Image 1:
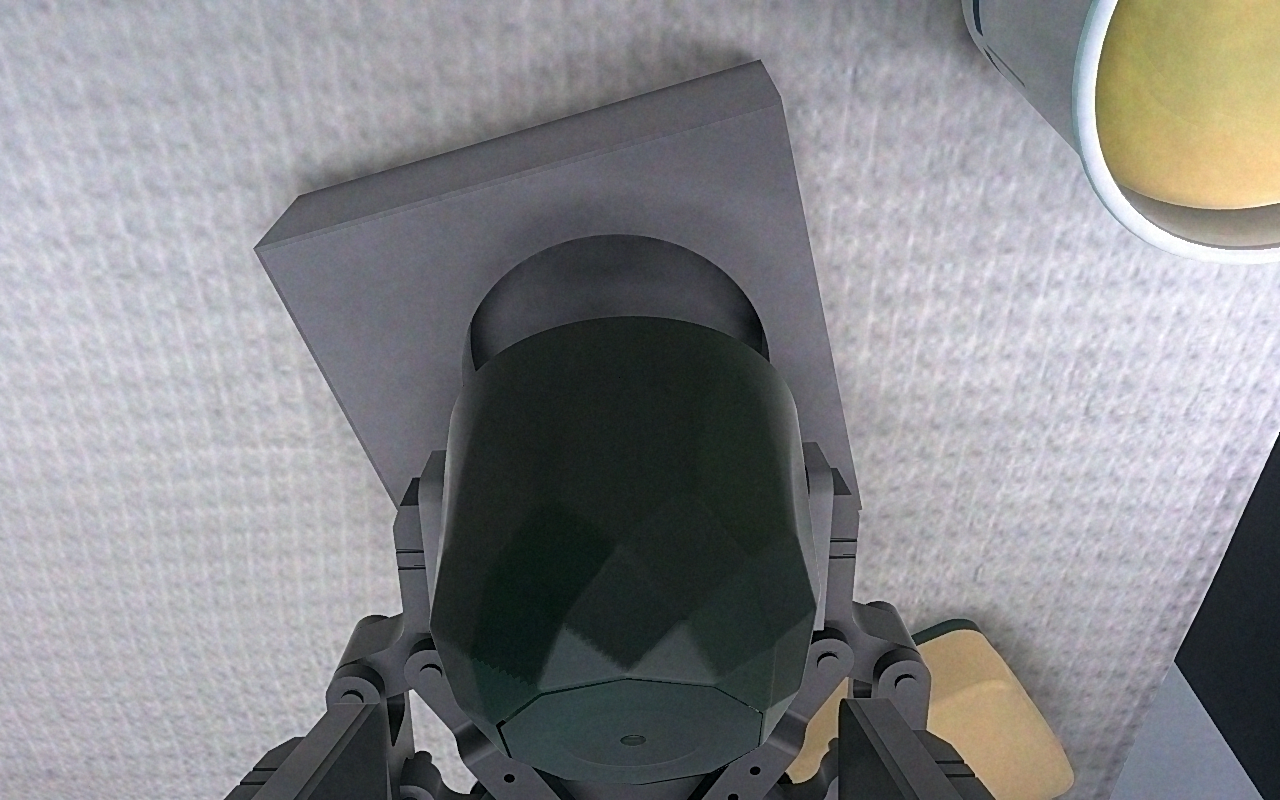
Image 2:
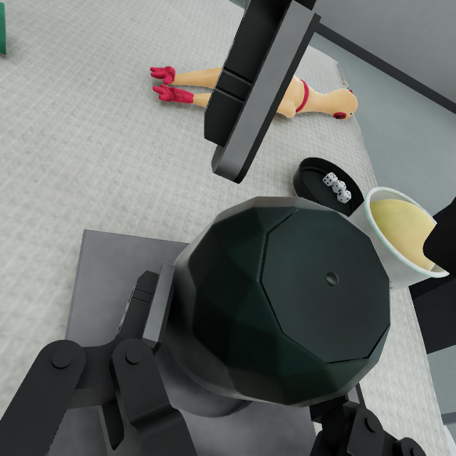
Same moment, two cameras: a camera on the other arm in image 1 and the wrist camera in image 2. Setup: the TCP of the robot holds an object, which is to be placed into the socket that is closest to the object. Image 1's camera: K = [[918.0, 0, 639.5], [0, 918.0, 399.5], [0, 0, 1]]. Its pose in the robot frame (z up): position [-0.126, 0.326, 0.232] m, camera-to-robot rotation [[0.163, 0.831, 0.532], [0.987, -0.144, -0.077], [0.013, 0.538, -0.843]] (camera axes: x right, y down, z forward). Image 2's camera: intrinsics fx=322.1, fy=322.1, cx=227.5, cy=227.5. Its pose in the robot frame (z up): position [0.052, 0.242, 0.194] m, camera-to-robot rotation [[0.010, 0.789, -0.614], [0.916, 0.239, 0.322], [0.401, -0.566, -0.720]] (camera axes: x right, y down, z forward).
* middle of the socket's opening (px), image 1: [617, 378]
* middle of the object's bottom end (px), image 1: [625, 440]
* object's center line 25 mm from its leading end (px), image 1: [627, 536]
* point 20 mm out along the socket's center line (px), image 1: [616, 423]
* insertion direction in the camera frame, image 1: [-0.01, -0.54, 0.84]
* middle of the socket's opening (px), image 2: [211, 333]
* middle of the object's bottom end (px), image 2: [241, 306]
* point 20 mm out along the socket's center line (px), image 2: [226, 320]
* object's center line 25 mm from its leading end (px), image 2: [265, 299]
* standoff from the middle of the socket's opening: 3.17 cm
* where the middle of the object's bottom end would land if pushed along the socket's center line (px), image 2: [216, 329]
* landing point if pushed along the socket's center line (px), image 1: [625, 367]
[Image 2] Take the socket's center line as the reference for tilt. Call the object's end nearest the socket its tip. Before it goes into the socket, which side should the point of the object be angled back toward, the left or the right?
It should be angled back toward the left.
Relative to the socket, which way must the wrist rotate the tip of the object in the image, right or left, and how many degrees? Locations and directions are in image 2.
Left, 2 degrees
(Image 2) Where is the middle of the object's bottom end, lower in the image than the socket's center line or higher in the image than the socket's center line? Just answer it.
higher
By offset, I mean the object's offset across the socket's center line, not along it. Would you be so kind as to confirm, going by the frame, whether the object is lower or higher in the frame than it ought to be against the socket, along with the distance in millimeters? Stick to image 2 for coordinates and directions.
Higher, 2.8 mm
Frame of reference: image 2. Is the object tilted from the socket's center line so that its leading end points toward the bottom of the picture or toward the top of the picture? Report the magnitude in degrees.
16 degrees up
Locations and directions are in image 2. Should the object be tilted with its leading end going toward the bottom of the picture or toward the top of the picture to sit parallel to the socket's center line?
down
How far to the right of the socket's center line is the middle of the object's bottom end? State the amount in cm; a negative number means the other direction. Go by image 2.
+0.26
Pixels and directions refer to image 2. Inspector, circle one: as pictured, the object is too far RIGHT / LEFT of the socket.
Right
